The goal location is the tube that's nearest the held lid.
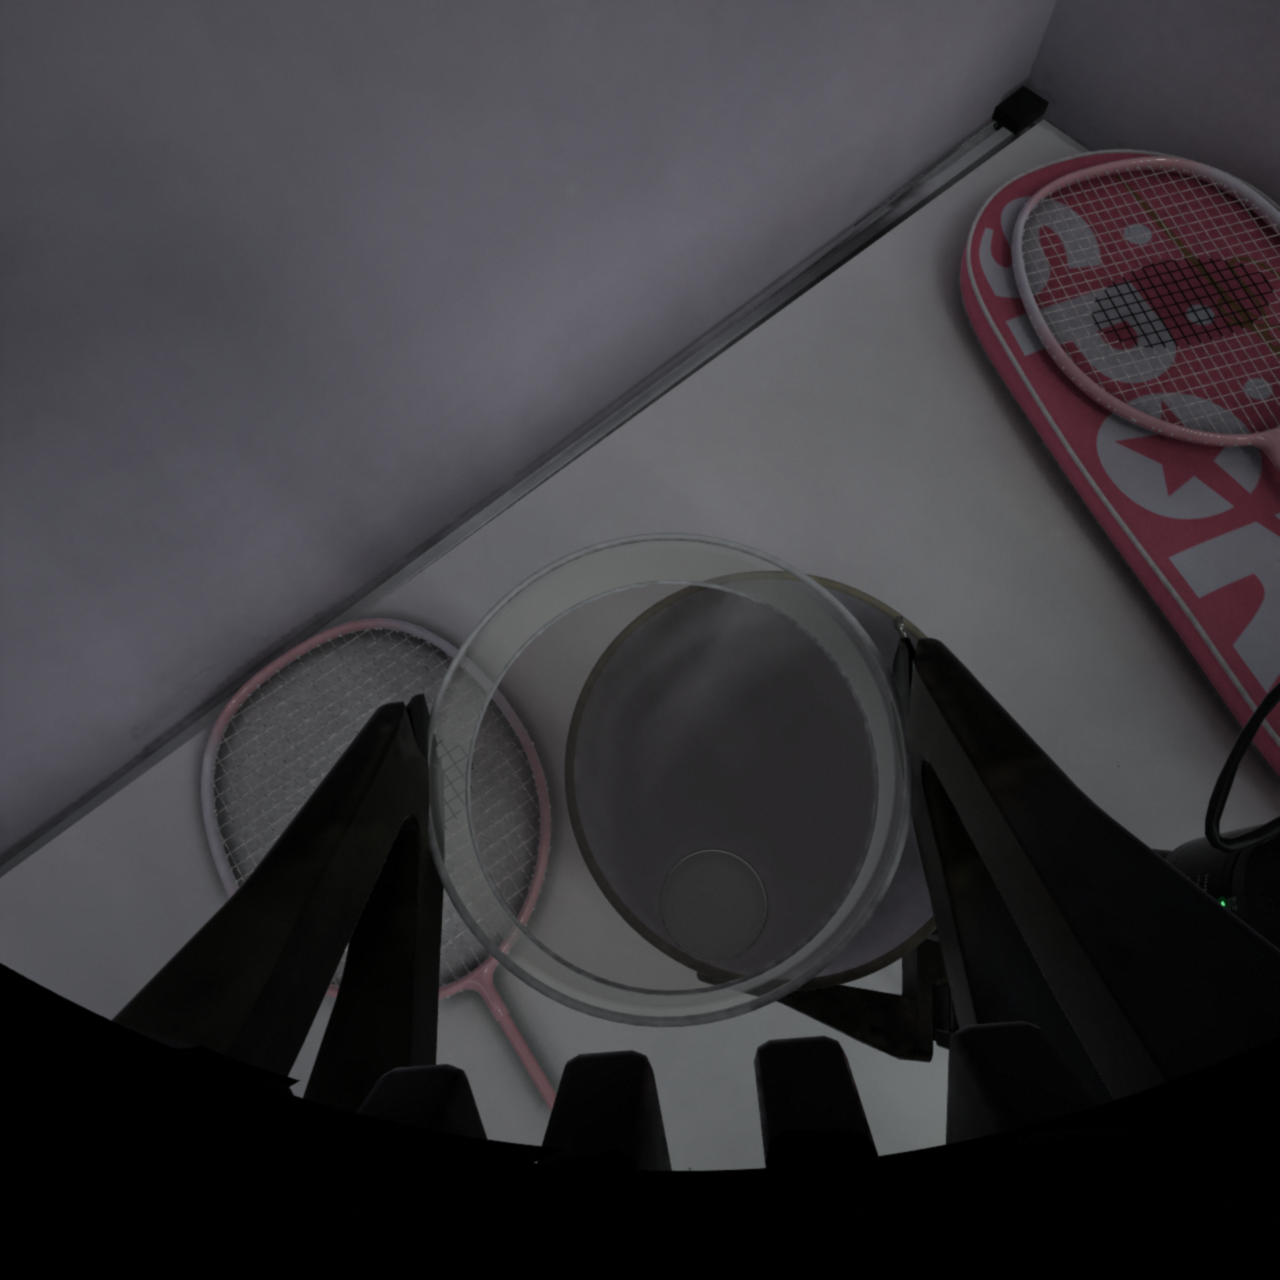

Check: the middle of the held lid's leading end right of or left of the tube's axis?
Left

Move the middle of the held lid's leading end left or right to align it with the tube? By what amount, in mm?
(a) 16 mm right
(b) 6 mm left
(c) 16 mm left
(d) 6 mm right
a

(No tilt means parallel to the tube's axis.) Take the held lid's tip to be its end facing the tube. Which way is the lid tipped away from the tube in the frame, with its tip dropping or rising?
rising

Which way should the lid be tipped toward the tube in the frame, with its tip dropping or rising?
dropping

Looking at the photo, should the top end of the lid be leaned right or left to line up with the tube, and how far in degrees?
Right, 3°

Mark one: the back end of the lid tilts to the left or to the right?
left

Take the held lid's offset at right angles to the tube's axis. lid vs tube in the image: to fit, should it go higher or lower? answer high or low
high

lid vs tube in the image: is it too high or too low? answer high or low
low

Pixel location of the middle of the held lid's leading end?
[667, 772]

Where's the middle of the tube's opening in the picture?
[774, 762]

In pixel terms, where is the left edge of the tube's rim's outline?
[572, 764]

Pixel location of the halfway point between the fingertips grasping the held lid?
[655, 703]

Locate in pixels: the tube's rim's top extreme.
[763, 576]

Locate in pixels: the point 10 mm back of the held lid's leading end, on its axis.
[661, 761]

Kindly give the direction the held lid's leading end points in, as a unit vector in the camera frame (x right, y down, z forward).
[0.11, 0.31, 0.95]

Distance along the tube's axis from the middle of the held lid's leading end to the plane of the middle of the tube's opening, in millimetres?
Unclear from nearly end-on: about 0 to 12 mm. A side view would settle it.

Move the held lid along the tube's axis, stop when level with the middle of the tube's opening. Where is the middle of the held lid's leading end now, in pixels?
[668, 778]

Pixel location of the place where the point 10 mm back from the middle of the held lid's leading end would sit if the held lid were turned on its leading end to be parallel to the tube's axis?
[664, 758]

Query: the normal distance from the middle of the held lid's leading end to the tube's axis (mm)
16 mm
